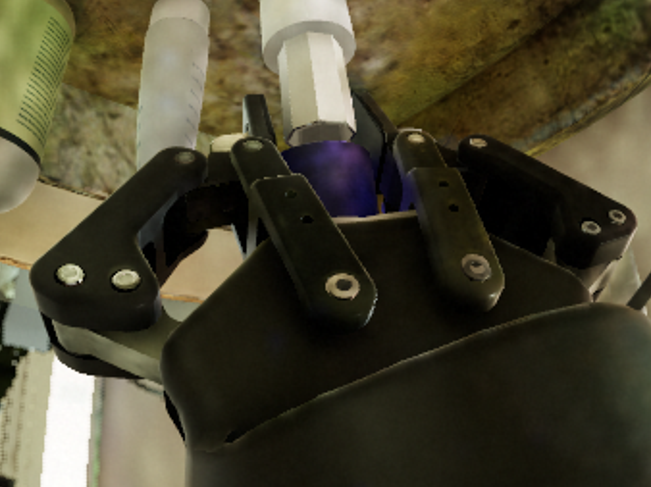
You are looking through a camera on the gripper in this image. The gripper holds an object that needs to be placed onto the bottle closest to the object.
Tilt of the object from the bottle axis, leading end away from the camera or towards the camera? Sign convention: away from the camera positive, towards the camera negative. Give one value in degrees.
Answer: 0
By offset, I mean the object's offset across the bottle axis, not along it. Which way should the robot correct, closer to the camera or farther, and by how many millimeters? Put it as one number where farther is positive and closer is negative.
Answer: -7 mm
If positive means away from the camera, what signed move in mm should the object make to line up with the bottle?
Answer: -7 mm
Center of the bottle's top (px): (321, 138)
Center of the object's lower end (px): (317, 165)
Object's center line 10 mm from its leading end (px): (320, 193)
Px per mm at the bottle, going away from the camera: 1.4
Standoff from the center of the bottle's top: 7 mm
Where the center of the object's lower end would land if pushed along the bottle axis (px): (316, 148)
